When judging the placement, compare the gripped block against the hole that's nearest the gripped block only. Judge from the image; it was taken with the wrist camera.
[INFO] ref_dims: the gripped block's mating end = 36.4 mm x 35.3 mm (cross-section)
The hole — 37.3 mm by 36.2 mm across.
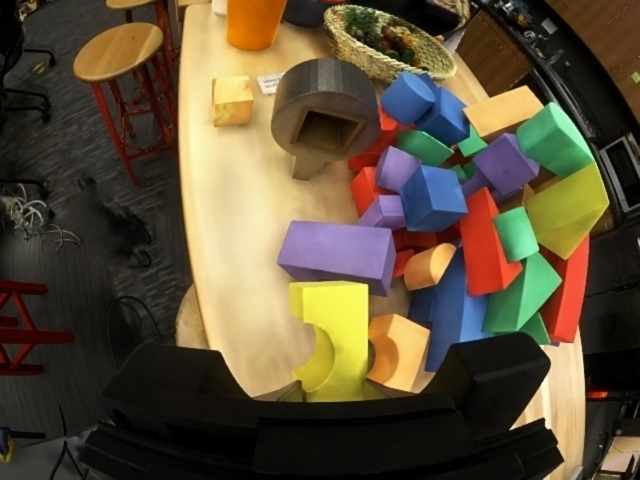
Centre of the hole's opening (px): (326, 132)
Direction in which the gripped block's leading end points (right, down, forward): [-0.02, -1.00, 0.08]

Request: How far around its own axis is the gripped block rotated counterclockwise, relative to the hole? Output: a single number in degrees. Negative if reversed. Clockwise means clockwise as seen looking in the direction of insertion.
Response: +1

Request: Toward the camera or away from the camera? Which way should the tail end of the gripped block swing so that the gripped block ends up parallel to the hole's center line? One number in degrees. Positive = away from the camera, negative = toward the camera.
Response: -14

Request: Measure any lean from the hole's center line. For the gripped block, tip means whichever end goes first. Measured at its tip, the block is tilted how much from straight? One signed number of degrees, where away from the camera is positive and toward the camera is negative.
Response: -14°
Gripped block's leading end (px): (326, 283)

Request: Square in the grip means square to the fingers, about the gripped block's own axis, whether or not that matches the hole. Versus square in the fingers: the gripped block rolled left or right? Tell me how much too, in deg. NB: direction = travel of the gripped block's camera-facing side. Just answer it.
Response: 19° right
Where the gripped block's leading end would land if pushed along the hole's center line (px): (325, 131)
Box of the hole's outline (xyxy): [295, 110, 359, 150]
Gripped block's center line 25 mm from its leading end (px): (327, 326)
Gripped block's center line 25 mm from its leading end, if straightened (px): (326, 327)
